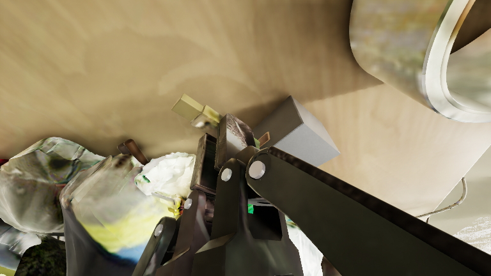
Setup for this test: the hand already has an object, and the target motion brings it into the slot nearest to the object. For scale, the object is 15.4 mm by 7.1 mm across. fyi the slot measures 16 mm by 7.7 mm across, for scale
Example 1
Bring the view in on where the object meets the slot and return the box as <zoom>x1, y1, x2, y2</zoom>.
<zoom>170, 60, 290, 180</zoom>
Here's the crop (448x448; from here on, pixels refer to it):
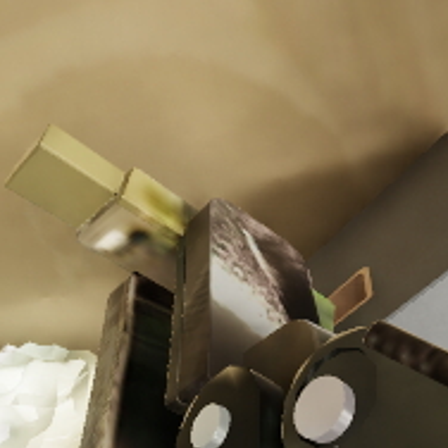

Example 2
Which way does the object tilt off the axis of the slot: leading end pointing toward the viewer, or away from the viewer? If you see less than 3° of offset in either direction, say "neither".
Away

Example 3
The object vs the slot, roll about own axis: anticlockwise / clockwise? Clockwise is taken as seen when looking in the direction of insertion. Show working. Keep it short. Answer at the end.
Across its leading end, its midline runs from (302, 347) to (305, 315)
Matched to the slot, that would run from (305, 345) to (302, 317)
So it's rolled about 13° clockwise
Answer: Clockwise

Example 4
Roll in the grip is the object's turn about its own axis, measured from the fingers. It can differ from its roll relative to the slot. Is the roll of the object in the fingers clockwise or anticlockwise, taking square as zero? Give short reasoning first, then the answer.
Across its leading end, its midline runs from (302, 347) to (305, 315)
Square in the fingers, that would run from (306, 345) to (302, 317)
So it's rolled about 15° clockwise
Answer: Clockwise

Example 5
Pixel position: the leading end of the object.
(304, 331)

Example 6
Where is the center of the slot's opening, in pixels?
(335, 308)

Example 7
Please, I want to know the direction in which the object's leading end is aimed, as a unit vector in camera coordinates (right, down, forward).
[0.71, 0.47, 0.52]

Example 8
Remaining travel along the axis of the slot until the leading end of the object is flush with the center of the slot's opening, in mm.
3.2 mm

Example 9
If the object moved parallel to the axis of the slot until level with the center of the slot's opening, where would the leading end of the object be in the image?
(317, 338)

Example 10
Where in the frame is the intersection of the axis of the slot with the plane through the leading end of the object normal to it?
(322, 300)
